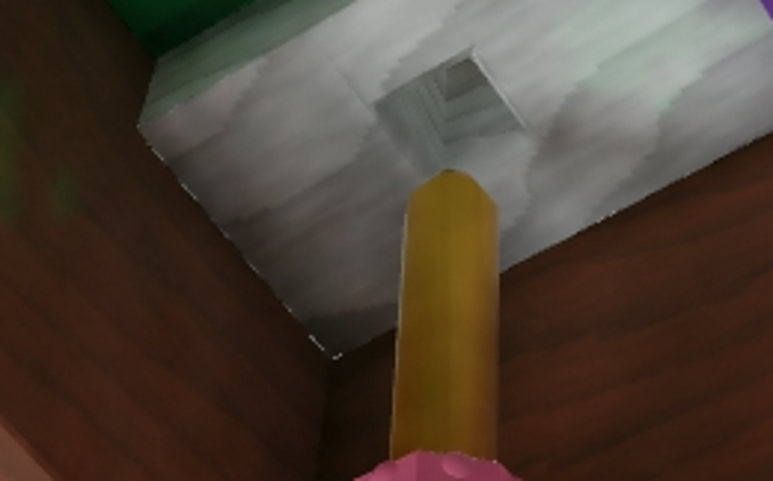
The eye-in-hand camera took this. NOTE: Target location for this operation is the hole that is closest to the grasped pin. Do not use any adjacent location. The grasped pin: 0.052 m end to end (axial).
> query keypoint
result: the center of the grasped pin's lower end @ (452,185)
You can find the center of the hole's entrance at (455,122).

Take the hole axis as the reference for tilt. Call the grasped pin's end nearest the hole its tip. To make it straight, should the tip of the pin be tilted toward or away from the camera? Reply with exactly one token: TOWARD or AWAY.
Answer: AWAY
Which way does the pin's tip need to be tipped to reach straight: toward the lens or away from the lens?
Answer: Away from the lens, by 7°.
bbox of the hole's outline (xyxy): [376, 53, 535, 189]
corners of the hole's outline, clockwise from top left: (376,107), (472,53), (535,137), (439,189)
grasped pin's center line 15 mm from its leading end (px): (447,340)
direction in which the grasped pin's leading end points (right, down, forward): [0.02, -0.60, 0.80]
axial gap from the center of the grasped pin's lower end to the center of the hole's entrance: 8.9 mm
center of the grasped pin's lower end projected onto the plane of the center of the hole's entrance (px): (454,118)
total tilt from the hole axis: 7°
